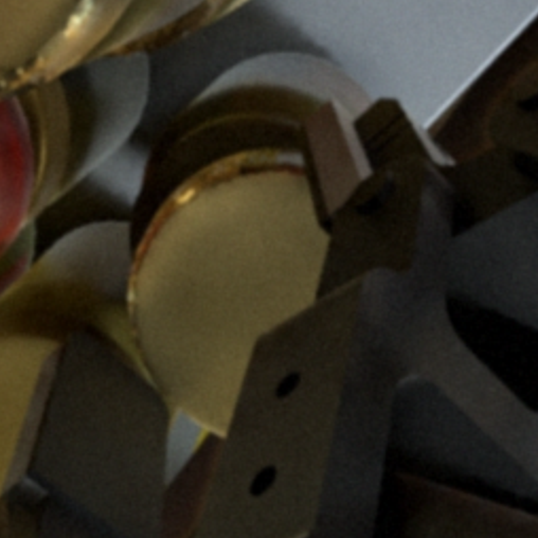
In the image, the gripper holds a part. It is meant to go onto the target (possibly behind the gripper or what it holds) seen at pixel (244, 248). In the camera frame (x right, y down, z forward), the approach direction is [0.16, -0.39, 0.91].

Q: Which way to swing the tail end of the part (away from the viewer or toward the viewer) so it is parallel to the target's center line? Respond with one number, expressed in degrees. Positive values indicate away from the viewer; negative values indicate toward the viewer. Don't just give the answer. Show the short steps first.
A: If it were straight, the part would be seen about 23° from end-on
It's seen about 20° from end-on
Its tail end leans 23 - 20 = 3° toward the viewer, so its leading end points away from the viewer
=> 3
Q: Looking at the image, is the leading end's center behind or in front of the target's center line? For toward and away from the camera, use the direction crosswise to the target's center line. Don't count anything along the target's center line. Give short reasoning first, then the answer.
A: Leading end at [281, 295], target at [244, 248]
Gap along the axis ≈ 9.7 mm
Pushed straight on, it lands at [287, 275]
Its miss has a component of 9.4 px away from the viewer
Scale that way ≈ 5.12 px/mm
Offset = 9.4 / 5.12 = 1.8 mm
=> behind
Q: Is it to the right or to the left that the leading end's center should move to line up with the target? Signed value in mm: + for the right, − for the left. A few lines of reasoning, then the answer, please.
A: Leading end at [281, 295], target at [244, 248]
Gap along the axis ≈ 9.7 mm
Pushed straight on, it lands at [287, 275]
Its miss has a component of 50.1 px to the right
Scale that way ≈ 5.5 px/mm
Offset = 50.1 / 5.5 = 9.1 mm
=> -9.1
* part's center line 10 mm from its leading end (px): [275, 315]
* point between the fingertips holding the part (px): [227, 286]
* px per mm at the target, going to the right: 5.5
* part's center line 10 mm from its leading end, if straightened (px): [274, 318]
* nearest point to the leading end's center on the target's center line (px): [235, 267]
